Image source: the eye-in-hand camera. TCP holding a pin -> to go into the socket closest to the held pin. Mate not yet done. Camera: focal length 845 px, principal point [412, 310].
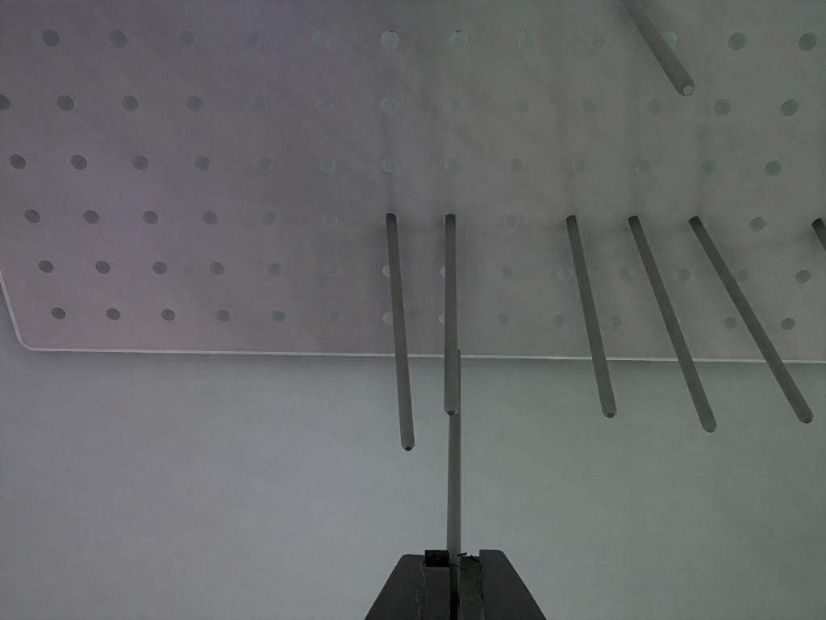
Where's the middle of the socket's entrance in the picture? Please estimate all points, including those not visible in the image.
[446, 318]

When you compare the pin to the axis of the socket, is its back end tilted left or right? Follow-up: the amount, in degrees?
Left, 1°

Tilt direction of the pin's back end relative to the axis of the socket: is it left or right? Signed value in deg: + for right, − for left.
-1

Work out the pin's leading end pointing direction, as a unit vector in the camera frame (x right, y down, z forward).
[0.05, -0.47, 0.88]

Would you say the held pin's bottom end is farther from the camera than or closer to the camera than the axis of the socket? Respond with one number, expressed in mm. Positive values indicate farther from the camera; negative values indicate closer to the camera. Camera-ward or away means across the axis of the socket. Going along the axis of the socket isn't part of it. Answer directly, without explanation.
-2.3

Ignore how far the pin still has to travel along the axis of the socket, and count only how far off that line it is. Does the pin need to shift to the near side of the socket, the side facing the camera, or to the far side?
far

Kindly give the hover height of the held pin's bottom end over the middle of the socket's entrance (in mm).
12.6 mm

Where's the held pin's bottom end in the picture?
[455, 351]

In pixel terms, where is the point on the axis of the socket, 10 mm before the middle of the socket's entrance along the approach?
[446, 353]

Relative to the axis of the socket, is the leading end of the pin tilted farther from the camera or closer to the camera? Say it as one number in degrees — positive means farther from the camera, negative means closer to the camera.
6

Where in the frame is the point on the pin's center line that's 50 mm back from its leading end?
[453, 583]

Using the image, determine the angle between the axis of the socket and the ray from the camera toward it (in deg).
35°

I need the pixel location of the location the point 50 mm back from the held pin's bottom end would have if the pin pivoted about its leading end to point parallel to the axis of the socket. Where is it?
[459, 617]

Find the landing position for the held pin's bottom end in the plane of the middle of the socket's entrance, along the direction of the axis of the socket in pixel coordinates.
[455, 307]
